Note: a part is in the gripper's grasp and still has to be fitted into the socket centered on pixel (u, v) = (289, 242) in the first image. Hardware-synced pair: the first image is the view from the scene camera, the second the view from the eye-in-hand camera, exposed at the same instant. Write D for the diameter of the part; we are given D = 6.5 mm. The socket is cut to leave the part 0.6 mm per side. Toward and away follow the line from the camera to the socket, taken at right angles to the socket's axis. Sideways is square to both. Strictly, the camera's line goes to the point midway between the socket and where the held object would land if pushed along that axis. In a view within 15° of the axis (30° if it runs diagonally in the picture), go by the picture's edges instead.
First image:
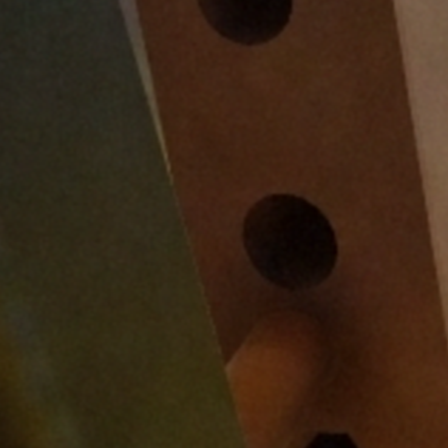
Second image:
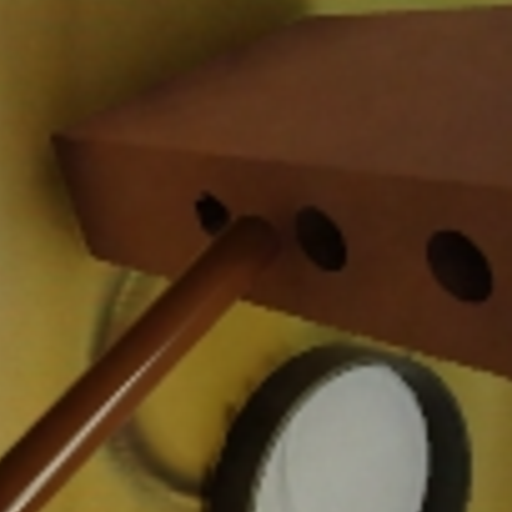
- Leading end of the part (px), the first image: (293, 348)
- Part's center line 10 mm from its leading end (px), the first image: (264, 393)
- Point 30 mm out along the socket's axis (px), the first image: (95, 424)
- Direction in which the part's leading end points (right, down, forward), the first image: [0.26, -0.31, 0.92]
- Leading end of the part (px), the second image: (261, 231)
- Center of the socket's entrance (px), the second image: (319, 239)
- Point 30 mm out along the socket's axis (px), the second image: (96, 366)
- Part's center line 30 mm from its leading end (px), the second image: (87, 413)
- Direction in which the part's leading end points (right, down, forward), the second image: [0.68, -0.61, 0.41]
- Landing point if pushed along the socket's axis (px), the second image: (271, 226)
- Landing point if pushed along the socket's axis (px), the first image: (301, 339)

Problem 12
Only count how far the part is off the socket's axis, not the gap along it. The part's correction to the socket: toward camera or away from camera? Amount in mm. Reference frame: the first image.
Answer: Toward camera, 5.4 mm.

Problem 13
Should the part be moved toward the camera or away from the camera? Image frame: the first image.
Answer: toward the camera

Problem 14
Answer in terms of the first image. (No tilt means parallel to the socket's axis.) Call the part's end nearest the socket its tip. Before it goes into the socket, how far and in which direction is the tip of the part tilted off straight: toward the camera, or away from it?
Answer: 14.4° away from the camera

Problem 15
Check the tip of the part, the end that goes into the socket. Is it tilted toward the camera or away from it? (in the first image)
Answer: Away from it

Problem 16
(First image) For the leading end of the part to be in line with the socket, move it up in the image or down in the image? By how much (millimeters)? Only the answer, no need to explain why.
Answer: Up, 5.8 mm

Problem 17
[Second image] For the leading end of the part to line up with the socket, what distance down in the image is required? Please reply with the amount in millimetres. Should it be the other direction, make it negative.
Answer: 3.9

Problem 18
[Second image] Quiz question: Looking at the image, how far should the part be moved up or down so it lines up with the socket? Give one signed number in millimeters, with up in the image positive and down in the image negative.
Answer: -3.9 mm

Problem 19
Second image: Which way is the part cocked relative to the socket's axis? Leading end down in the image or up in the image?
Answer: Up

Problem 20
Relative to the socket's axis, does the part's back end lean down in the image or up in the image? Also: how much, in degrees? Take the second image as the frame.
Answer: Down, 14.9°
